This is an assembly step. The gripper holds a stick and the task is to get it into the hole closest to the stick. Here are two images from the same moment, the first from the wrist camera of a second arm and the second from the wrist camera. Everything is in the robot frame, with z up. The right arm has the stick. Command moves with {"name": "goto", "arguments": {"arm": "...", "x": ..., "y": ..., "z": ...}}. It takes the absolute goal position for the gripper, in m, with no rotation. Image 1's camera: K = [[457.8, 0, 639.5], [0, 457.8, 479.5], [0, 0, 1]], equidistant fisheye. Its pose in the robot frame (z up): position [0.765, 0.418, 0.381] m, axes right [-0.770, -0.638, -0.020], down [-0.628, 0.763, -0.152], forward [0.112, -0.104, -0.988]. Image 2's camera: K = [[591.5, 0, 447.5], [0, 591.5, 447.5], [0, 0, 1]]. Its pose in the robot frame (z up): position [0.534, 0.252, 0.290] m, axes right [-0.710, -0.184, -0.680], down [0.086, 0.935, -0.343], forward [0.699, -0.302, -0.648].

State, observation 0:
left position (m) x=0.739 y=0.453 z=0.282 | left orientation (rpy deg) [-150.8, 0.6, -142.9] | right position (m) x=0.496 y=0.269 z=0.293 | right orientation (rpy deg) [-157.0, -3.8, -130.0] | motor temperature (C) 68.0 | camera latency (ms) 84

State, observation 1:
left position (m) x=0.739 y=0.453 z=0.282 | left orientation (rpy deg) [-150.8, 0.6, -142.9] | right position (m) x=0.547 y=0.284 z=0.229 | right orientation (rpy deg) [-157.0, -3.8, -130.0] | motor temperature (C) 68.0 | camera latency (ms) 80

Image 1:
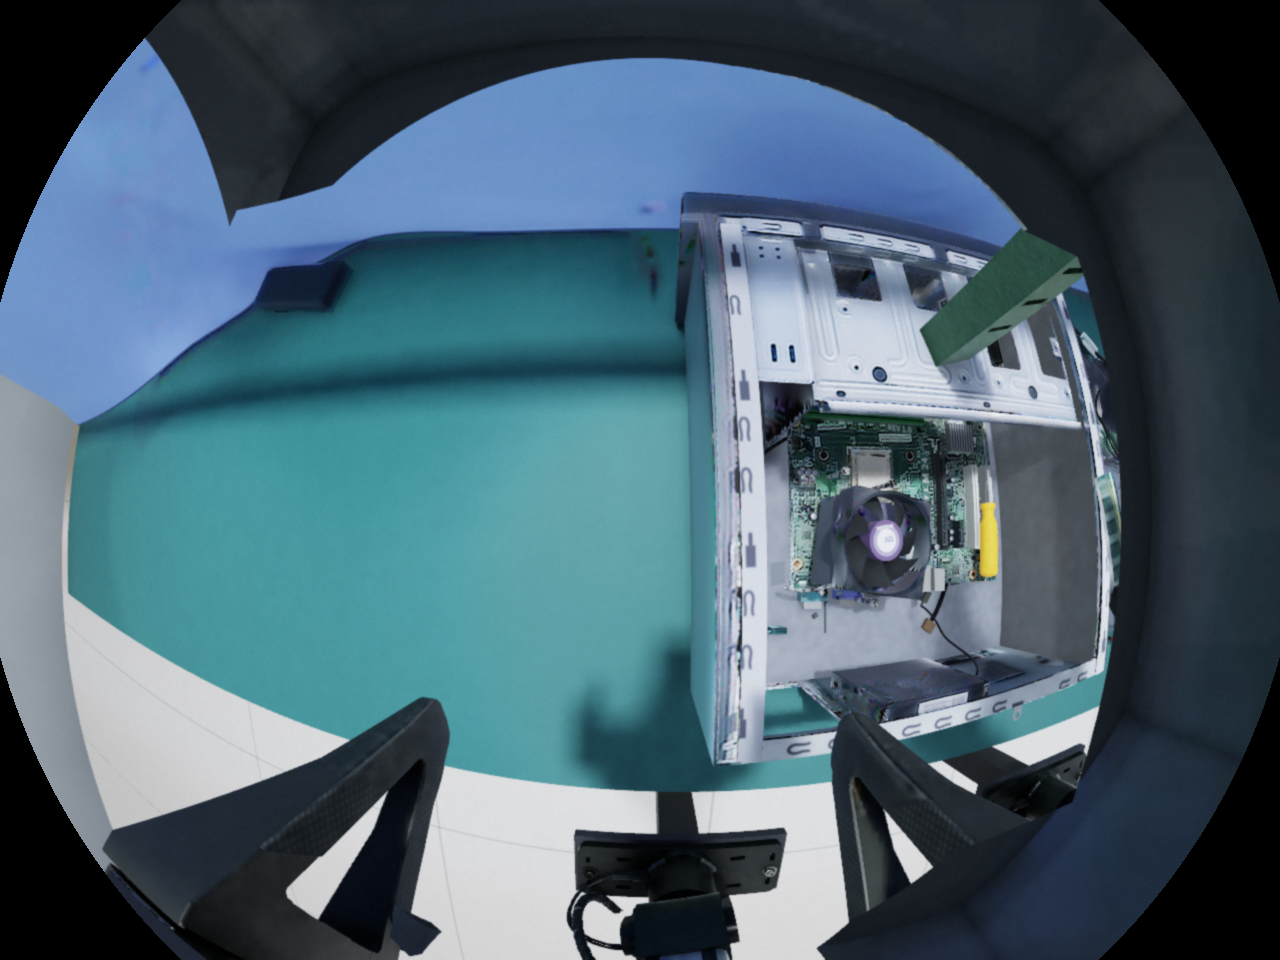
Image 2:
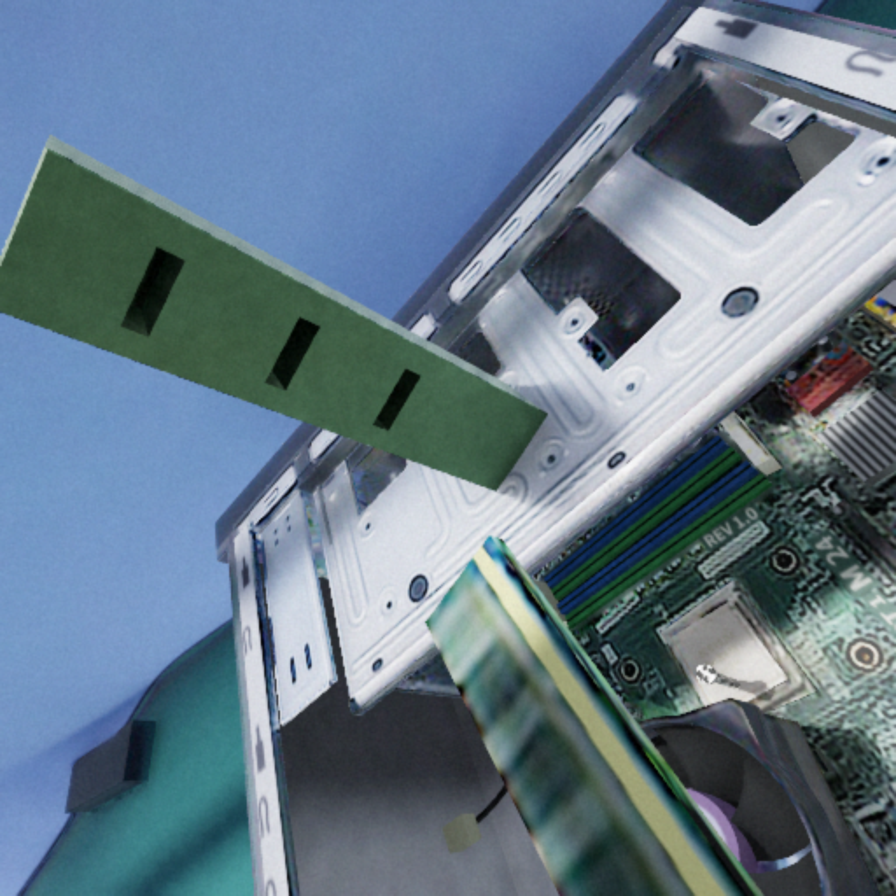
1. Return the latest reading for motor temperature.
68.0 C

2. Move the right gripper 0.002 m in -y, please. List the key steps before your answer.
Now at x=0.547 y=0.284 z=0.229
Move by x=0.000 y=-0.002 z=0.000
x: 0.547 + 0.000 = 0.547
y: 0.284 - 0.002 = 0.282
z: 0.229 + 0.000 = 0.229
So: {"name": "goto", "arguments": {"arm": "right", "x": 0.547, "y": 0.282, "z": 0.229}}

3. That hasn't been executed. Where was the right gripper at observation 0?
x=0.496 y=0.269 z=0.293
